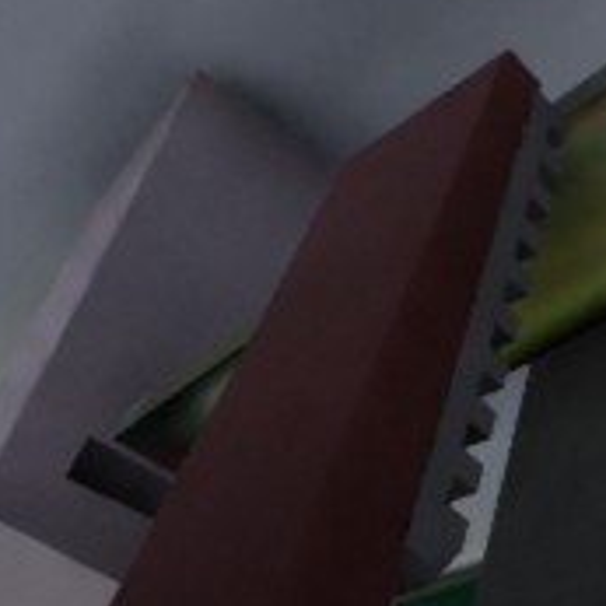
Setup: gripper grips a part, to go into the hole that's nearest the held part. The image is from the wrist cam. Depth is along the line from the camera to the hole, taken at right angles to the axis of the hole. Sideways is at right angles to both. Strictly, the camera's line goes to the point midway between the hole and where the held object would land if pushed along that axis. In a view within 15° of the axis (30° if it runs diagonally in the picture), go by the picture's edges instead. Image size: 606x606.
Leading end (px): x=181, y=467
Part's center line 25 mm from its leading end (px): x=336, y=371
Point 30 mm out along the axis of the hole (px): x=280, y=401
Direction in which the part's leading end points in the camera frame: [-0.68, 0.39, 0.62]

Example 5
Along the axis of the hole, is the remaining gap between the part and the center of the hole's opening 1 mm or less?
No
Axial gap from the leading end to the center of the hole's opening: 9 mm
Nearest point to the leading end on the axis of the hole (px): x=182, y=473
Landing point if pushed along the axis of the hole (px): x=149, y=492

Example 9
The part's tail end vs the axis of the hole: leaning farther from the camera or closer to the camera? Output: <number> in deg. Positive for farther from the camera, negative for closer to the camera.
12
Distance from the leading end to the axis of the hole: 1 mm
